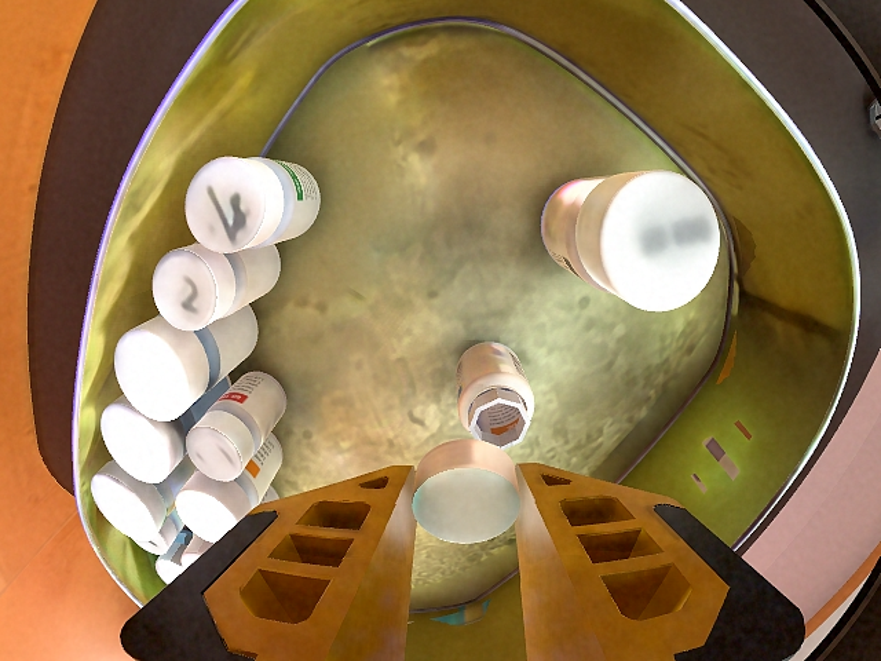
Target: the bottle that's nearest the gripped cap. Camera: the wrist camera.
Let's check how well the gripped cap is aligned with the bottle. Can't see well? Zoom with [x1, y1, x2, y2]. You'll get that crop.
[360, 370, 560, 570]
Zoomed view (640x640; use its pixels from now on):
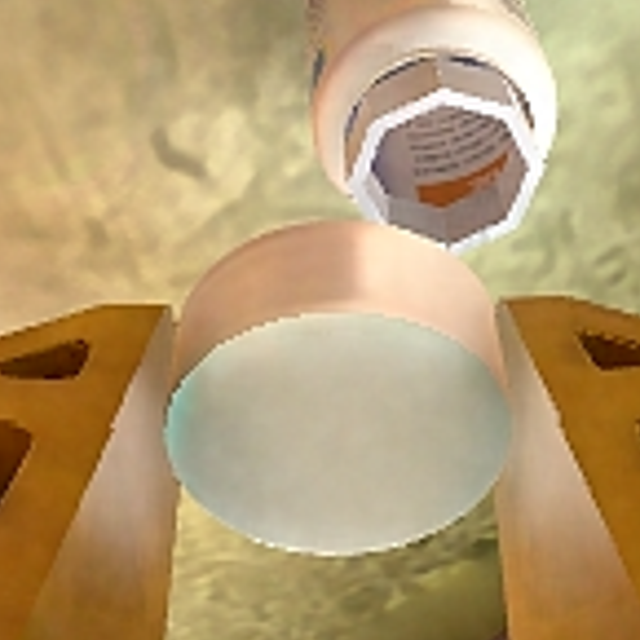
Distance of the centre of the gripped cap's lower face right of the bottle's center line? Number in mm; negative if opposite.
-11
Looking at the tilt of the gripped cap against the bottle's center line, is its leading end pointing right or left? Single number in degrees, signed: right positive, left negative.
2
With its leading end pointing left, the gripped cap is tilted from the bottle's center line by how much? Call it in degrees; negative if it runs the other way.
-2
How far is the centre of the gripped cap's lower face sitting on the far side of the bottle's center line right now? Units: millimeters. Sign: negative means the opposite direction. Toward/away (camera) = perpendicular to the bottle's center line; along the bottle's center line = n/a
-5
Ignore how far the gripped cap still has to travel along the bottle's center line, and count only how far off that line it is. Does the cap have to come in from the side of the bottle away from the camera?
No
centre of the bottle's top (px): (448, 177)
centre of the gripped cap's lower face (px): (337, 346)
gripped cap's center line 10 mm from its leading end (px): (338, 438)
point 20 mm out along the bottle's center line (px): (474, 301)
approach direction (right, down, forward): [0.02, -0.31, 0.95]
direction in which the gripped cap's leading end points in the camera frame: [0.04, -0.34, 0.94]
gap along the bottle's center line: 29 mm
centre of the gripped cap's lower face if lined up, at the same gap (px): (490, 373)
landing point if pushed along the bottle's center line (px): (325, 151)
